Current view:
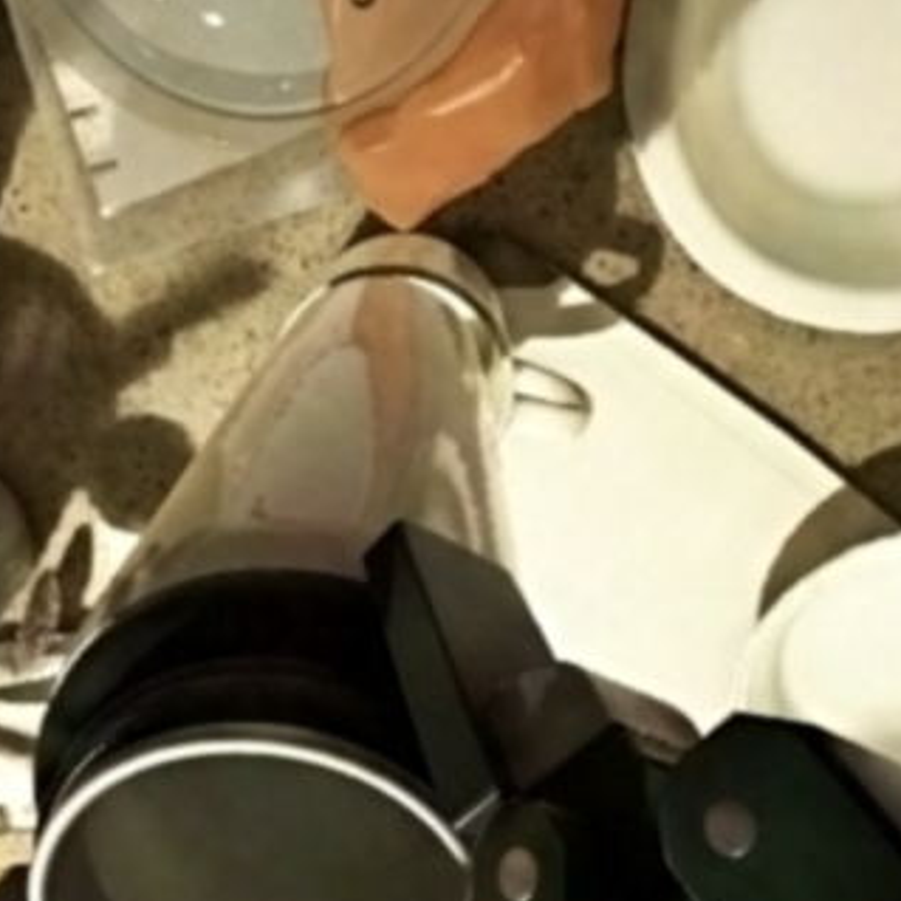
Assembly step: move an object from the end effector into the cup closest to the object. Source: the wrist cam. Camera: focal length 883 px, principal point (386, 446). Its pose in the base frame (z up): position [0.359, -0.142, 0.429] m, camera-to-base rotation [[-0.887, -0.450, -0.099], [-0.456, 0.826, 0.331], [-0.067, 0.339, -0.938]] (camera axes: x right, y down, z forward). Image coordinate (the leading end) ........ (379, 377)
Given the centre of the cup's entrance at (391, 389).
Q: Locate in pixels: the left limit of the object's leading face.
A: (281, 352)
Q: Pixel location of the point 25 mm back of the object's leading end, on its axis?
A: (374, 399)
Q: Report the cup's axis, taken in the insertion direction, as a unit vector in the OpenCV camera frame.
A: [0.07, -0.34, 0.94]
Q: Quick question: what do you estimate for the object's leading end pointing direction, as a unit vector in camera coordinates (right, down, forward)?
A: [0.05, -0.36, 0.93]
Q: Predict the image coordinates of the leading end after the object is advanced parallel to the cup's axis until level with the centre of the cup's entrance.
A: (385, 357)
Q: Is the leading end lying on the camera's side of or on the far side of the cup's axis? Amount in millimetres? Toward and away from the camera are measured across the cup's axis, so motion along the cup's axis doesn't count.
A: 11.4 mm to the camera's side
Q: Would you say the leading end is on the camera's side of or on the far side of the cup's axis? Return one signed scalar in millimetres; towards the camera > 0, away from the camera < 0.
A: 11.4
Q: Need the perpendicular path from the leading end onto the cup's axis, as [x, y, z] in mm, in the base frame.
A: [-7.7, 9.9, 0.0]
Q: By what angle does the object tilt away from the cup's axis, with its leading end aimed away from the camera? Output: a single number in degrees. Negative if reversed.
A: -1
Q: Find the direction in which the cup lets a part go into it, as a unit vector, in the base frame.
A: [0.00, 0.00, -1.00]
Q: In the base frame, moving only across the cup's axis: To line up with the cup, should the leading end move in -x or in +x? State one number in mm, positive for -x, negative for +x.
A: 7.7
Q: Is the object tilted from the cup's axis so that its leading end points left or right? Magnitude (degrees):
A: 1° left
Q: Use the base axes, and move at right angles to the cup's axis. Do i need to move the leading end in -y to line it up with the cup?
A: No
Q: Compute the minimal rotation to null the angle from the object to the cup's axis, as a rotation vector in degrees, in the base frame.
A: [1, 1, 0]
